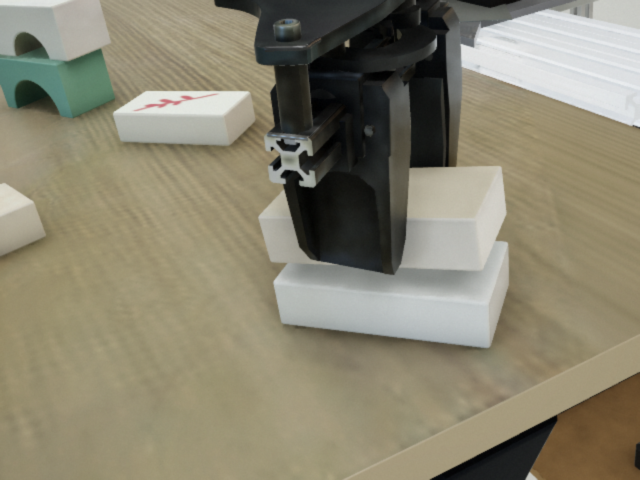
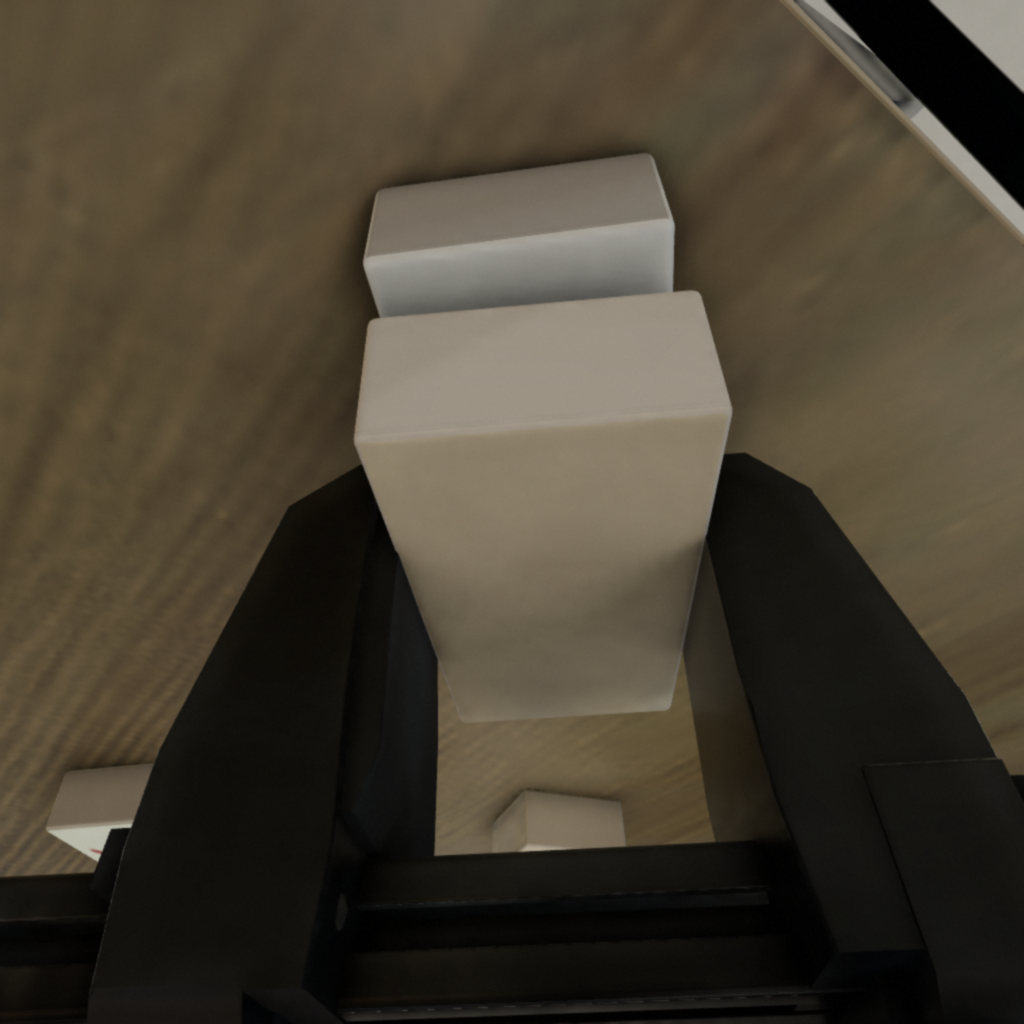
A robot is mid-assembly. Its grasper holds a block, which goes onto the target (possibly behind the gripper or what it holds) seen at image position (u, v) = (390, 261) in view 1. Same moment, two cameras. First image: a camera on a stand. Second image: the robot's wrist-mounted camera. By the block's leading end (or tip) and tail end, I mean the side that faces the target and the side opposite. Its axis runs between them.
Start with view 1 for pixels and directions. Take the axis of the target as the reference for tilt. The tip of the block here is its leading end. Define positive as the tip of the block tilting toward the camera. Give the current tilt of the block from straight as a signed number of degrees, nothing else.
1.8

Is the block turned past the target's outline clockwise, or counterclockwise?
clockwise

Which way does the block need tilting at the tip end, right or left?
Left
